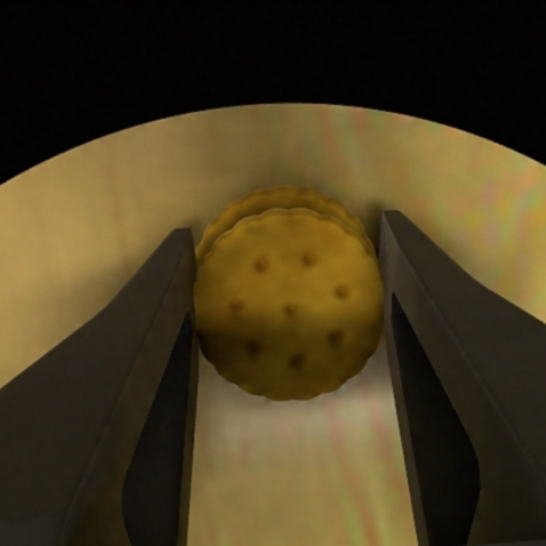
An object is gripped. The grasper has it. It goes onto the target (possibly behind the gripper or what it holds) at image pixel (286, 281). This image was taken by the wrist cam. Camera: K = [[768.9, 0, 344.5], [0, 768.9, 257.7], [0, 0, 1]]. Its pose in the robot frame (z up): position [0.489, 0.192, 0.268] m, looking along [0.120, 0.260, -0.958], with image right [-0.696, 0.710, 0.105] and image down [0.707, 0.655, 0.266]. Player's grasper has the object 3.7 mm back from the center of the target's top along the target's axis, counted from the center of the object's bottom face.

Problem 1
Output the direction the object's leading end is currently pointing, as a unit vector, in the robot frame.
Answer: [0.06, 0.05, -1.00]
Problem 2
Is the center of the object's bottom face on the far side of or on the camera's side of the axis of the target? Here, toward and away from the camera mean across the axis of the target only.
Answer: Far side
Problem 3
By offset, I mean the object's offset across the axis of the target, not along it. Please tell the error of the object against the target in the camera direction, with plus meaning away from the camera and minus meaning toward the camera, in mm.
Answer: +2.6 mm
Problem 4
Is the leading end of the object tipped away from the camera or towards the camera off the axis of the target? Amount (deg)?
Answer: Away, 4°
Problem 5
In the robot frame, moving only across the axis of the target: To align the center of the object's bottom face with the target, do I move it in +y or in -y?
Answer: -y
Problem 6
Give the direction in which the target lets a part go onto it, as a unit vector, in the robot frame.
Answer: [0.00, 0.00, -1.00]
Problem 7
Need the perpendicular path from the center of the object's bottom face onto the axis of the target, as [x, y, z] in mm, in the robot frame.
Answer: [-1.5, -2.1, 0.0]
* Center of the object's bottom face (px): (290, 301)
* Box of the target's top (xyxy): [192, 191, 378, 365]
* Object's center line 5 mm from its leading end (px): (291, 308)
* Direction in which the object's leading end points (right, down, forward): [-0.11, -0.19, 0.97]
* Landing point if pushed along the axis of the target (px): (289, 295)
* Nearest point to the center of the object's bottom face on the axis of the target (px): (287, 288)
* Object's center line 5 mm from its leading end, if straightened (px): (291, 310)
